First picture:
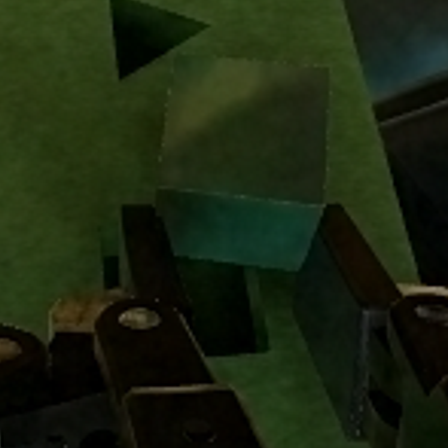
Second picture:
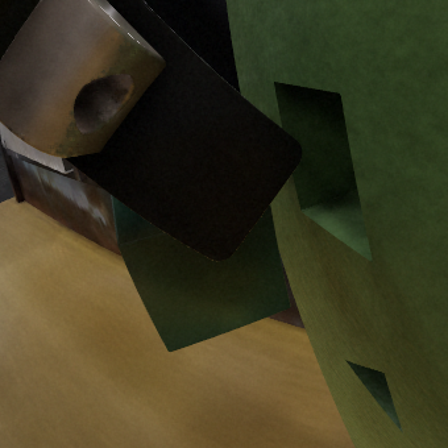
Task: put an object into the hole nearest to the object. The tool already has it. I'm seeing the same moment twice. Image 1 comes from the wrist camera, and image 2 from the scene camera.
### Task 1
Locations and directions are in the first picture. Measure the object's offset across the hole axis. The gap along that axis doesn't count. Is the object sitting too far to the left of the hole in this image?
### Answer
No
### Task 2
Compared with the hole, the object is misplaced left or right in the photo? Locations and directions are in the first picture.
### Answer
Right
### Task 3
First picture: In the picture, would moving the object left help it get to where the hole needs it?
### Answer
Yes
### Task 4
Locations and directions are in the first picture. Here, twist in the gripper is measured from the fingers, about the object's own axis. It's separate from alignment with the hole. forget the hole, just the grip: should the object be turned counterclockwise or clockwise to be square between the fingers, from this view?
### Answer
counterclockwise
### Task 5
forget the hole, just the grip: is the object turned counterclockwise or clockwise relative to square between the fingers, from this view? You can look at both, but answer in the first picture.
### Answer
clockwise
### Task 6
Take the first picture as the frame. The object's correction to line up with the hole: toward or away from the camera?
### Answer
Toward
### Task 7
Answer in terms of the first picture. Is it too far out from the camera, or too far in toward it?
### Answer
Too far out from the camera, 13.2 mm.
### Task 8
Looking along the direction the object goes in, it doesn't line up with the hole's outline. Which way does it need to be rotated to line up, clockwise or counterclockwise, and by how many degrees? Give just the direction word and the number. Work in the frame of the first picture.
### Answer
counterclockwise 13
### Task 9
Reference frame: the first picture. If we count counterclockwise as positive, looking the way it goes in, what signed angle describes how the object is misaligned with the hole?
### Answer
-13°
